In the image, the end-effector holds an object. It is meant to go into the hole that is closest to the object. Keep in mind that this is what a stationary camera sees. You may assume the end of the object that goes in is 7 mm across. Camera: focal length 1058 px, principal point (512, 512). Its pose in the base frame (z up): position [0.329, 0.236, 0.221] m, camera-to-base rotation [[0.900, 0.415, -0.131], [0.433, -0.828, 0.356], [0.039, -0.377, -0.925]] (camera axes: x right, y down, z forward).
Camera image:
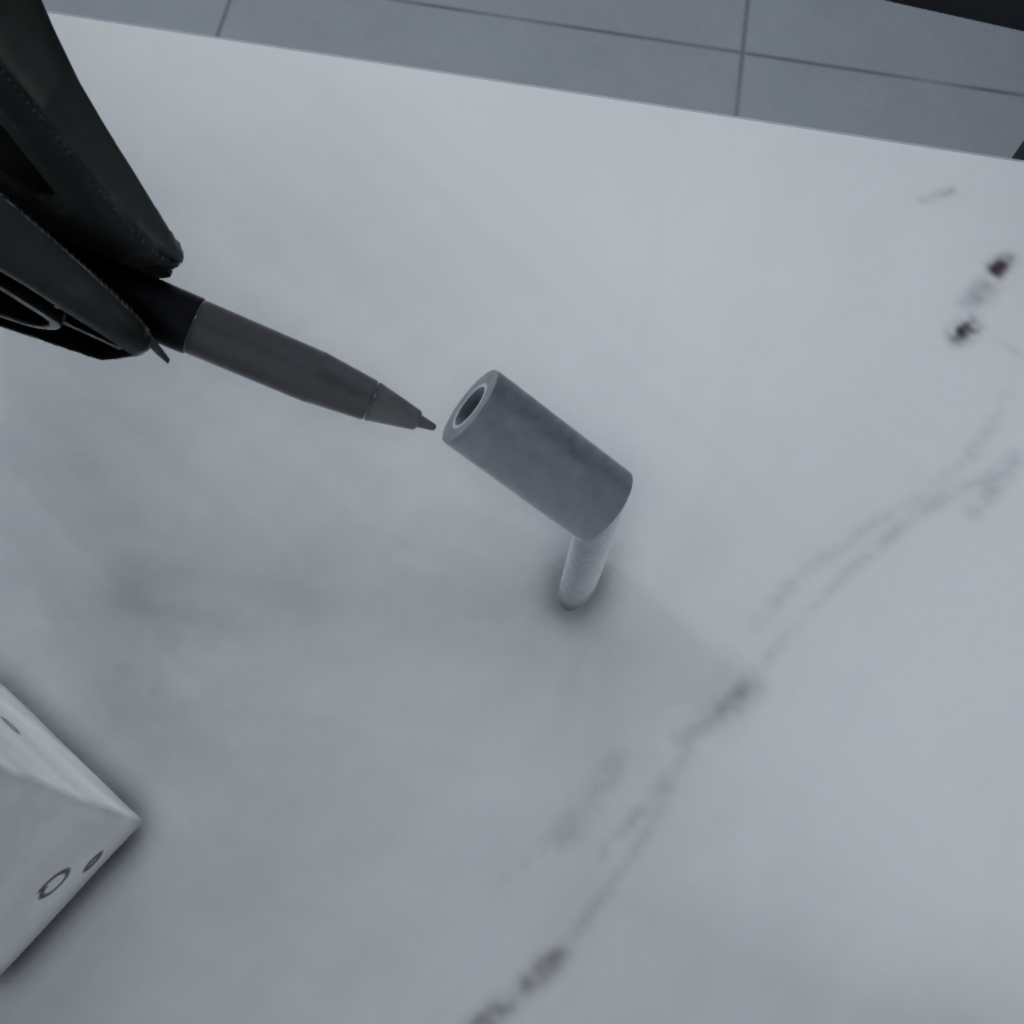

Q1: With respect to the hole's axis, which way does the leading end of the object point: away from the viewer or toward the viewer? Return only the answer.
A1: toward
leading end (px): (436, 428)
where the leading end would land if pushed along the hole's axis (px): (448, 437)
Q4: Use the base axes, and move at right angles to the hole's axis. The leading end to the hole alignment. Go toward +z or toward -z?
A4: +z
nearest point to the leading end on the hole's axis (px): (457, 396)
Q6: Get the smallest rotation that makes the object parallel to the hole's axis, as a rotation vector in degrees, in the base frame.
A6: [-4, 13, -8]
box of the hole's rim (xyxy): [455, 386, 484, 425]
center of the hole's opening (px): (469, 405)
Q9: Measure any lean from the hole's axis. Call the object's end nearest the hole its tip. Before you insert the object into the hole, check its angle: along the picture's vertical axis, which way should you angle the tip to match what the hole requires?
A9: Down
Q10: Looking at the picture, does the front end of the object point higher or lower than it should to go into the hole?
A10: higher
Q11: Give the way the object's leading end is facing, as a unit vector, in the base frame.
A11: [0.95, 0.15, -0.27]
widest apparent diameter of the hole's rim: 47 px
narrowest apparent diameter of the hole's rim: 12 px
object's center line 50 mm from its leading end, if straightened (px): (182, 244)
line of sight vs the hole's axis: 75 degrees
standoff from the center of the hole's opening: 2.8 mm
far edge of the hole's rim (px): (464, 402)
